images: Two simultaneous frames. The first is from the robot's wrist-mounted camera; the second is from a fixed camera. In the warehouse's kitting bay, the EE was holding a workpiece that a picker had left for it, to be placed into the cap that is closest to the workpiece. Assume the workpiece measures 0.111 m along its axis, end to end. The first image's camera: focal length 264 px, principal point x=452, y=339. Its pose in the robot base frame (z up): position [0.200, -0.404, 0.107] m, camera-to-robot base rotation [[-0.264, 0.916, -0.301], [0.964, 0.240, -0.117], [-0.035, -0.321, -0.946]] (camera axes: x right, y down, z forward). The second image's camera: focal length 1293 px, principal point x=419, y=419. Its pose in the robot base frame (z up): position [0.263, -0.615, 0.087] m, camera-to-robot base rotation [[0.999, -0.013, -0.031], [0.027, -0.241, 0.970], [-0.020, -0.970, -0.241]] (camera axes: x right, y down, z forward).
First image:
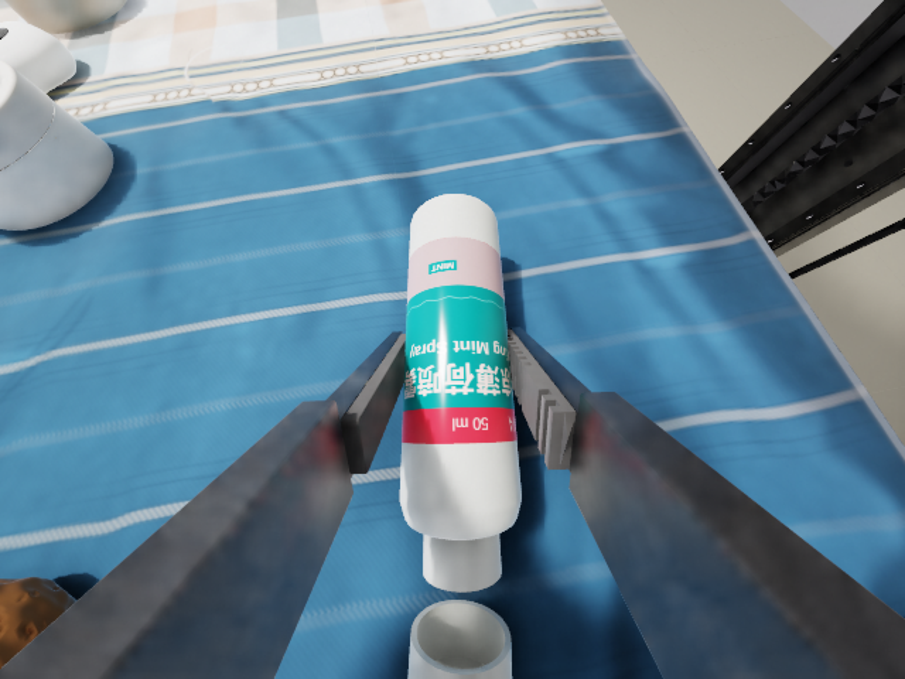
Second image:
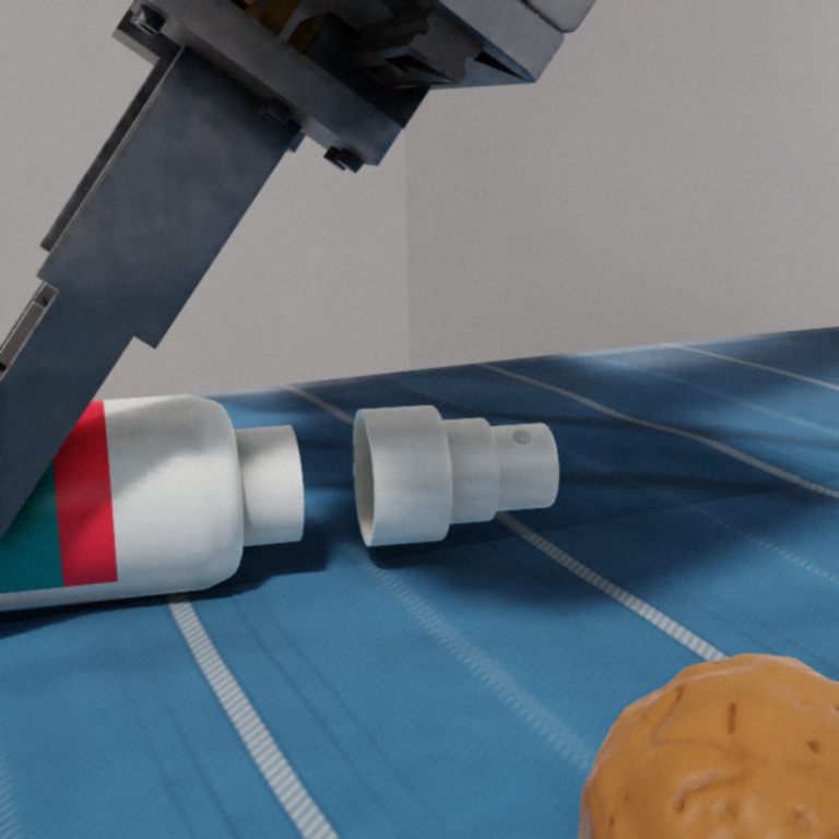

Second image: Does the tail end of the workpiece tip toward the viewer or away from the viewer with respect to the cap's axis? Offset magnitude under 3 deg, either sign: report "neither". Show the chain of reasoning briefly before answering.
If it were straight, the workpiece would be seen about 84° from end-on
It's seen about 82° from end-on
Its tail end leans 84 - 82 = 2° toward the viewer, so its leading end points away from the viewer
=> neither
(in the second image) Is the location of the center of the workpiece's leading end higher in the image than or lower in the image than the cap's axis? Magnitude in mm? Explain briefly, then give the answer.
Leading end at x=293, y=483, cap at x=363, y=477
Gap along the axis ≈ 12.4 mm
Pushed straight in, it lands at x=363, y=478
Its miss has a component of 0.4 px toward the bottom of the picture
Scale that way ≈ 5.59 px/mm
Offset = 0.4 / 5.59 = 0.1 mm
=> lower, 0.1 mm
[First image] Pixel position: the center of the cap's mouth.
x=460, y=630
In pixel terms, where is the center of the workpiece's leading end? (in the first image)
x=462, y=569
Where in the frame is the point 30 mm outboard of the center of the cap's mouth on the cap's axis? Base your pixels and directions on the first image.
x=463, y=493
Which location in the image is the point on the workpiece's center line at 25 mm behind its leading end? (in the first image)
x=459, y=464
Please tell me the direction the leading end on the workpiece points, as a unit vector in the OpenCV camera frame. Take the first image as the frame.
[0.02, 0.95, -0.32]
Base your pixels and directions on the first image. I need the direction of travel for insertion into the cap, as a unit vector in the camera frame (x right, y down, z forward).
[-0.04, 0.95, -0.31]
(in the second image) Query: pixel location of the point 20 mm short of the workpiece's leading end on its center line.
x=179, y=492
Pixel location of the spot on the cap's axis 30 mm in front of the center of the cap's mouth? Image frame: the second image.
x=193, y=489
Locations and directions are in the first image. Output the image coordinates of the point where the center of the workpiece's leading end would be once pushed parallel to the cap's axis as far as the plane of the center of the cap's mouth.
x=461, y=630
